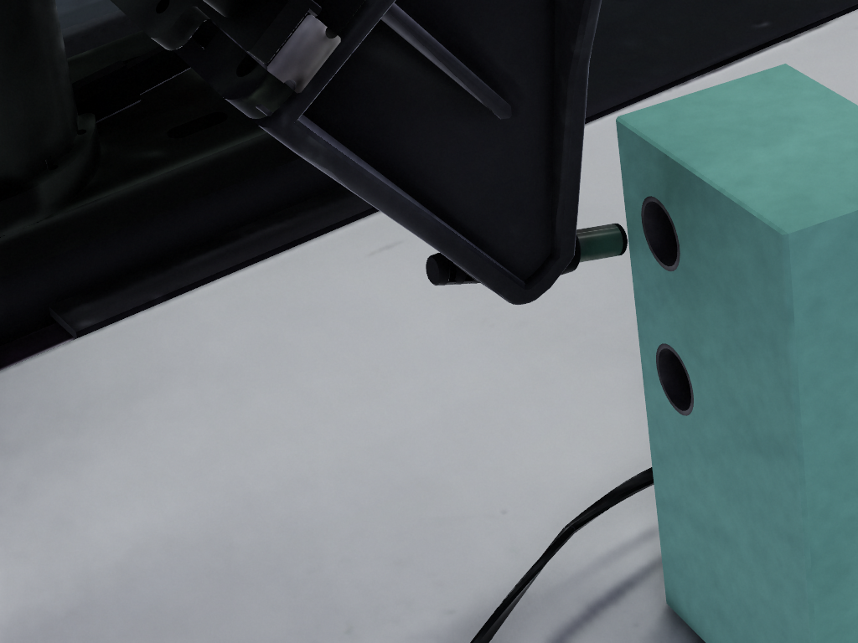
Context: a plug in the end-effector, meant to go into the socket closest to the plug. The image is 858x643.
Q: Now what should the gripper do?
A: Tilt the plug's back end 7° down in the image and 10° away from the camera, pivoting on its leading end. Move the plug 1.3 mm down in the image and 3.6 mm towards the camera. Then push it straight in.
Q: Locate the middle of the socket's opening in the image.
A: (660, 233)
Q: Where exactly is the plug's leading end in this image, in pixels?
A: (619, 239)
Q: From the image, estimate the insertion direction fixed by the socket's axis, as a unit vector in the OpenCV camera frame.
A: [0.90, -0.30, 0.30]
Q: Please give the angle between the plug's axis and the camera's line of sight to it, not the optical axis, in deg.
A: 58°
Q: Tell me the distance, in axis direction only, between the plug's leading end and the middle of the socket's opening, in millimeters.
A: 5.8 mm
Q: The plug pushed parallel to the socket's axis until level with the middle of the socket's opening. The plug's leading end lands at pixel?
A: (649, 229)
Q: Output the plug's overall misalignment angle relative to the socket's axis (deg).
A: 13°
